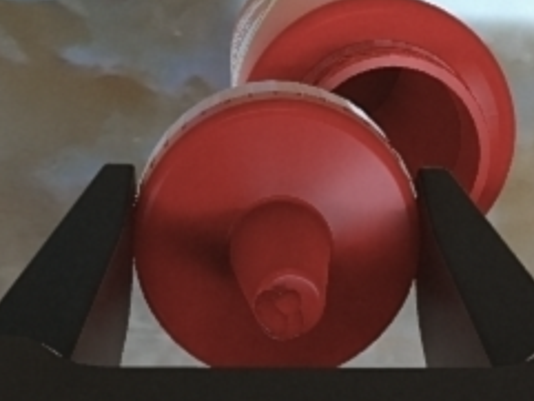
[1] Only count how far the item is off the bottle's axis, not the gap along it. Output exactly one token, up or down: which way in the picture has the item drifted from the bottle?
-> down
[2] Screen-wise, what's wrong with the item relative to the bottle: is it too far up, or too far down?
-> It's too far down on the screen.
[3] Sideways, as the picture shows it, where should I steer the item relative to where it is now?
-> Further right
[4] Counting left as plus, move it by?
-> -18.2 mm
